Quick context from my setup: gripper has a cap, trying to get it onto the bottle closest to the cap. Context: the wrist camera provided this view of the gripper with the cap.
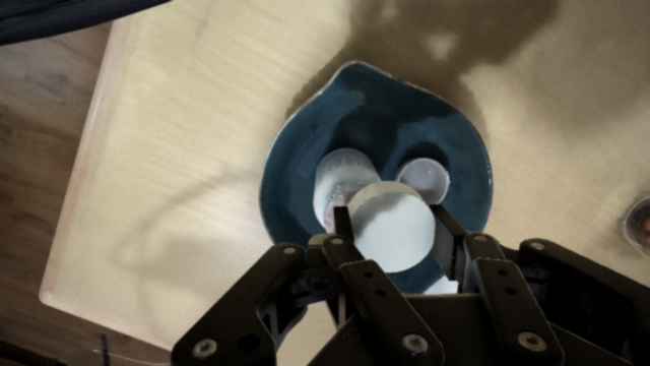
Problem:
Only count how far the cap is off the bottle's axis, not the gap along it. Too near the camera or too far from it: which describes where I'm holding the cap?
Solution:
Too near the camera.

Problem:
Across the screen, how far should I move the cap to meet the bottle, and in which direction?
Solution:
17 mm to the left

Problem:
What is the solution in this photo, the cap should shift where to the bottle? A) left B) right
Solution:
A
